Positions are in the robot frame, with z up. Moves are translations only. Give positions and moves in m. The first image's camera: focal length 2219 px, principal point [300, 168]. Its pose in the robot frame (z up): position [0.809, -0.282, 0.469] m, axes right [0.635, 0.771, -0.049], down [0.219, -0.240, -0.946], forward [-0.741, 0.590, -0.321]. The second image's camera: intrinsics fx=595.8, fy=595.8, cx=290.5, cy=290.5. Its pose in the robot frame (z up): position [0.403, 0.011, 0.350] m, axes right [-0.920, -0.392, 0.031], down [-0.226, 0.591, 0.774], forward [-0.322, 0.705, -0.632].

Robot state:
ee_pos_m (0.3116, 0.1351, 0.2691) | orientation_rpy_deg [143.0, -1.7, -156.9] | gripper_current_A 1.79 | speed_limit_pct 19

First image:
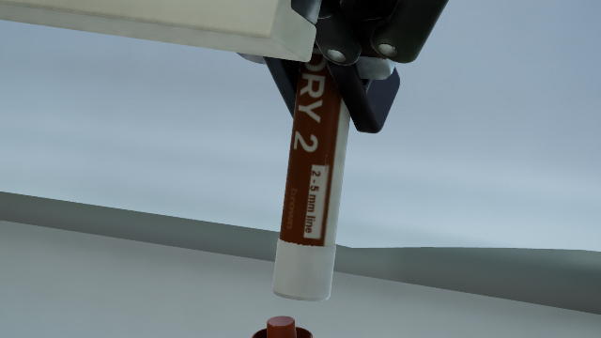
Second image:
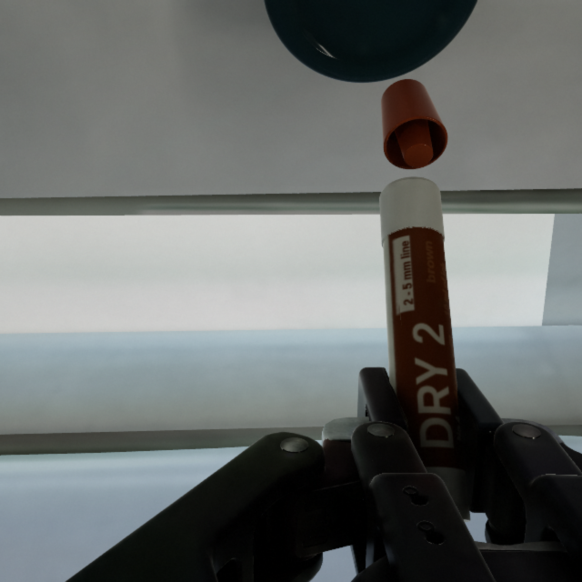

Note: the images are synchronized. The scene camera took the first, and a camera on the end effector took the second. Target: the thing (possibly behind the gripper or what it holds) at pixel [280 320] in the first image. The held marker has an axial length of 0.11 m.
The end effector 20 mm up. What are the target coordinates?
(0.3116, 0.1351, 0.2891)

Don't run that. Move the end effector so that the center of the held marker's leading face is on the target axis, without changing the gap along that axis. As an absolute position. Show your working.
Now at (0.3116, 0.1351, 0.2691)
Move by (0.0021, -0.0098, 0.0000)
x: 0.3116 + 0.0021 = 0.3137
y: 0.1351 - 0.0098 = 0.1253
z: 0.2691 + 0.0000 = 0.2691
Answer: (0.3137, 0.1253, 0.2691)
